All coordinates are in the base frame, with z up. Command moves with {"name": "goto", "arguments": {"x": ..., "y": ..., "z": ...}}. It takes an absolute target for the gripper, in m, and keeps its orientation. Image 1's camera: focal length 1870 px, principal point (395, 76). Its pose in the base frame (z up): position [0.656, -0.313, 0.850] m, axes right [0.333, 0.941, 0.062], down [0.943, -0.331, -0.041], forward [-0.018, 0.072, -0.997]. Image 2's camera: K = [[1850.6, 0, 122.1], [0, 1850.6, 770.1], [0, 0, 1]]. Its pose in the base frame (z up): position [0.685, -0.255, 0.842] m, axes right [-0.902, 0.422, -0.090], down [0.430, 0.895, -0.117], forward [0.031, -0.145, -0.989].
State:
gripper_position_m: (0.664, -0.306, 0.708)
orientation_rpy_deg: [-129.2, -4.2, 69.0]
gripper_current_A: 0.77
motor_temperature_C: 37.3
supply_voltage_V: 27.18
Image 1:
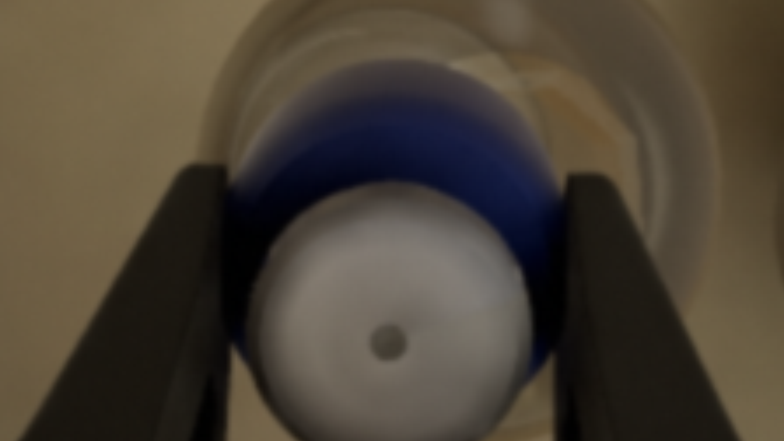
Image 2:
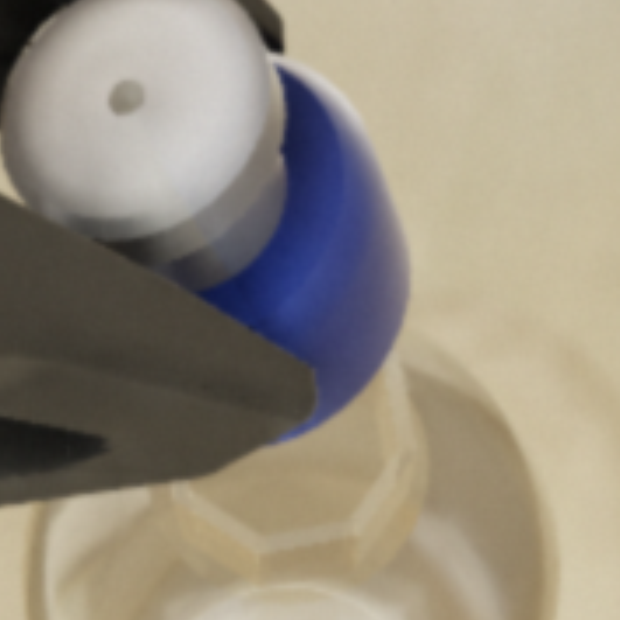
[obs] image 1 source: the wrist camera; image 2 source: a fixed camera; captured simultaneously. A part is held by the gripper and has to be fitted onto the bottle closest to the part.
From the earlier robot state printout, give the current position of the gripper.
(0.664, -0.306, 0.708)

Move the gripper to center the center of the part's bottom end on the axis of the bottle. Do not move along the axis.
{"name": "goto", "arguments": {"x": 0.665, "y": -0.296, "z": 0.708}}
